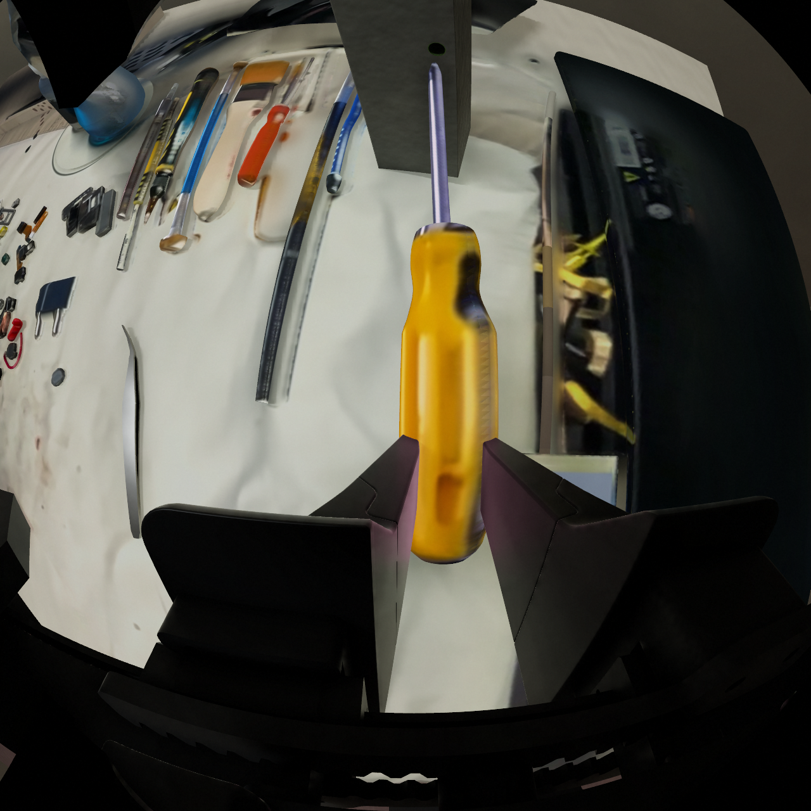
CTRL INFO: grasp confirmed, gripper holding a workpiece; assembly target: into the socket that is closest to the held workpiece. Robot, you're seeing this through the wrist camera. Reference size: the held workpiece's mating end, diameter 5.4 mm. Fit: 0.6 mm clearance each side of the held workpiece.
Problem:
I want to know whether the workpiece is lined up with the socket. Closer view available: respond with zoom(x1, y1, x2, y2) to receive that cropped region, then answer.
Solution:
zoom(370, 0, 470, 100)
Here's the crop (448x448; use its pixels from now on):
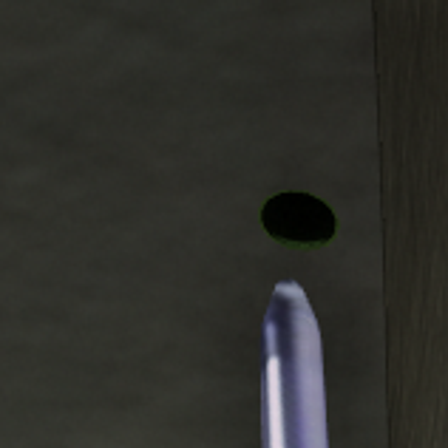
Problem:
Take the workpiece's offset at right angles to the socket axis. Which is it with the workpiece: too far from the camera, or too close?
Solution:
Too far from the camera, 4 mm.
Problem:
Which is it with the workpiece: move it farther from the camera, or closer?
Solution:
Move it closer to the camera, 4 mm.
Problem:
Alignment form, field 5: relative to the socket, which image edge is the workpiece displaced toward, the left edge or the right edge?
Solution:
Right edge
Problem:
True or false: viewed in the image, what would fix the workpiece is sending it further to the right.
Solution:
False
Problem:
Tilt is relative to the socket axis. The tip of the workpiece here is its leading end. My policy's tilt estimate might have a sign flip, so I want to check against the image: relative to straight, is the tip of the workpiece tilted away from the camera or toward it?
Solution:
The tip is tilted toward the camera.
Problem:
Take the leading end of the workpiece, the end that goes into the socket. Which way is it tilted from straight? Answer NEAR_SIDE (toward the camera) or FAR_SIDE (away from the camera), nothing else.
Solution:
NEAR_SIDE
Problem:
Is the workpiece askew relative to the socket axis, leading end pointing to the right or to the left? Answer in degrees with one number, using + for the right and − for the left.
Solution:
-14.3
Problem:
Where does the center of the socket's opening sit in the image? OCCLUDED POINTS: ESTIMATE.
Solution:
(298, 220)
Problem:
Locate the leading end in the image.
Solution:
(288, 287)
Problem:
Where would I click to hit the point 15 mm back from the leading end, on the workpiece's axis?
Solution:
(293, 391)
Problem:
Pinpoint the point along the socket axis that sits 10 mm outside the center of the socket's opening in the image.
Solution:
(275, 274)
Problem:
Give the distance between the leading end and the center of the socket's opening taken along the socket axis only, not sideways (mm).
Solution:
5
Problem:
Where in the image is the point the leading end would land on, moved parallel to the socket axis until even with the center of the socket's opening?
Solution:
(299, 258)
